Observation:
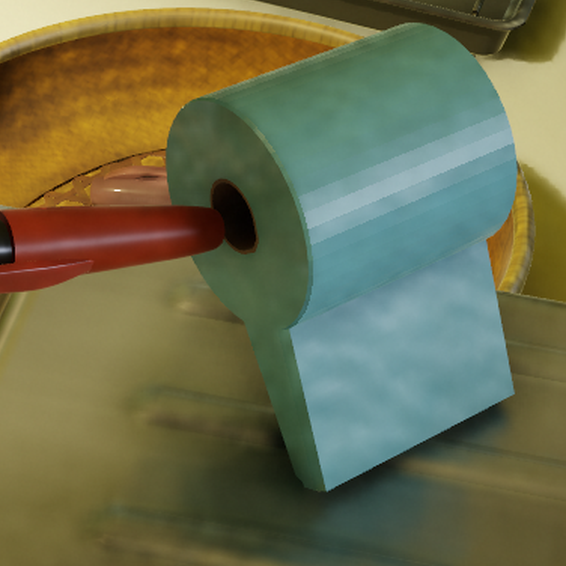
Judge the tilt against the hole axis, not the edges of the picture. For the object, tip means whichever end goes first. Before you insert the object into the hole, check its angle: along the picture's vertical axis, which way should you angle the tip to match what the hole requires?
Up

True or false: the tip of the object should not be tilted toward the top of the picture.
False

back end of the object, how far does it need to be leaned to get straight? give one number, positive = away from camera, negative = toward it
+5°

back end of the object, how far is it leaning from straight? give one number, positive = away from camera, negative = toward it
-5°

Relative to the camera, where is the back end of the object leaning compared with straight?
Toward the camera

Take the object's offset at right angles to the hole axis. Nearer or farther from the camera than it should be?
farther

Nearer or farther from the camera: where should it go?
nearer

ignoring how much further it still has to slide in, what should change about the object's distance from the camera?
make it closer
